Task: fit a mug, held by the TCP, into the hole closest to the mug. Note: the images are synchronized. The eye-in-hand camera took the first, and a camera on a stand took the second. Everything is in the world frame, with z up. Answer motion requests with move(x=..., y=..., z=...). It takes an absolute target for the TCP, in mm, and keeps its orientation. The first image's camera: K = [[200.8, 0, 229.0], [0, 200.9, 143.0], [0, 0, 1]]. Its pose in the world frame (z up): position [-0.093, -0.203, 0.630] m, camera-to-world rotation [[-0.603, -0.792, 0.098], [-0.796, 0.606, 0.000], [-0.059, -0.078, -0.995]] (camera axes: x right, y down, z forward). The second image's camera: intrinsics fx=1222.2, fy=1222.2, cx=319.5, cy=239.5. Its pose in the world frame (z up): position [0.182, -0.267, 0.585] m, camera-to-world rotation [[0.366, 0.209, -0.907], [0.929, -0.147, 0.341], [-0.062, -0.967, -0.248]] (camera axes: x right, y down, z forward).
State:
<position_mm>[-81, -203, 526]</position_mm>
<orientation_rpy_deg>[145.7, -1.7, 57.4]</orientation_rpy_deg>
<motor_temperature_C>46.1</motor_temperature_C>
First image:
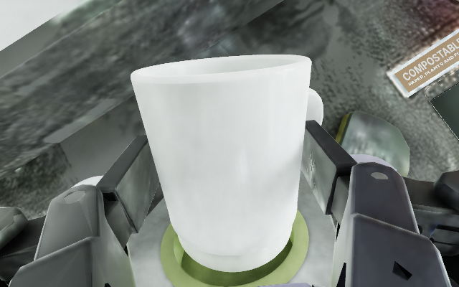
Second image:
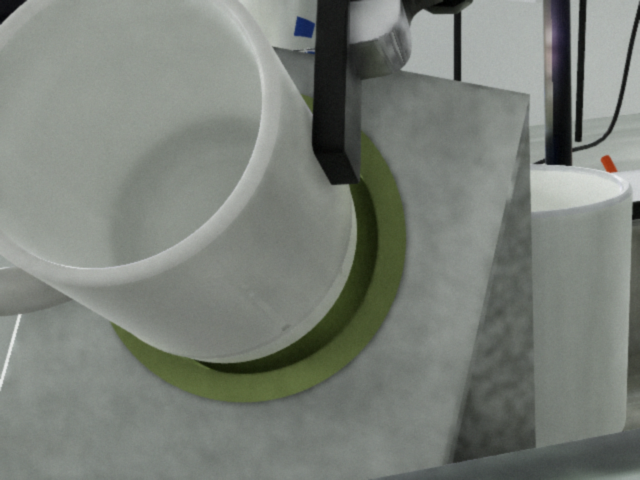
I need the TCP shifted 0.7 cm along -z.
move(x=-81, y=-203, z=519)
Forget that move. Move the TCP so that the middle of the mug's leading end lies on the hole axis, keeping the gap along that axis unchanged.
move(x=-80, y=-201, z=527)
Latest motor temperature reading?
46.1 C
